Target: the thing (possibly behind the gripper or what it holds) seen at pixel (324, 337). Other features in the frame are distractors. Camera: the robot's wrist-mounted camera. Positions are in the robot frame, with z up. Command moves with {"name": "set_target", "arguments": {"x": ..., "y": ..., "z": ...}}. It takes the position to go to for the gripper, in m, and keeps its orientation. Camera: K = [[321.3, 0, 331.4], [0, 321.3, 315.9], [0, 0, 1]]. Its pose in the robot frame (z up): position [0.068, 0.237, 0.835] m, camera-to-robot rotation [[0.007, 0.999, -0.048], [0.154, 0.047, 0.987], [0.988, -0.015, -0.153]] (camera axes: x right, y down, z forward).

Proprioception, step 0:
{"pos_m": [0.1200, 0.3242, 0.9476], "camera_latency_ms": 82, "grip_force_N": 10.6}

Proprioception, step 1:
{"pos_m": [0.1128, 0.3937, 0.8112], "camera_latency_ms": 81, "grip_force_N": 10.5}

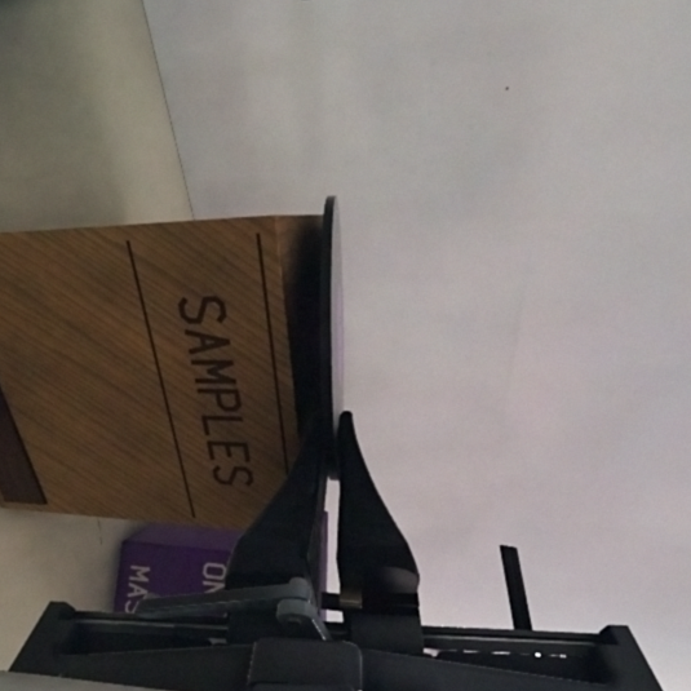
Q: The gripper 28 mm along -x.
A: {"name": "set_target", "arguments": {"x": 0.0848, "y": 0.3937, "z": 0.8112}}

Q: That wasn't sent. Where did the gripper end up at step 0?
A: [0.1200, 0.3242, 0.9476]
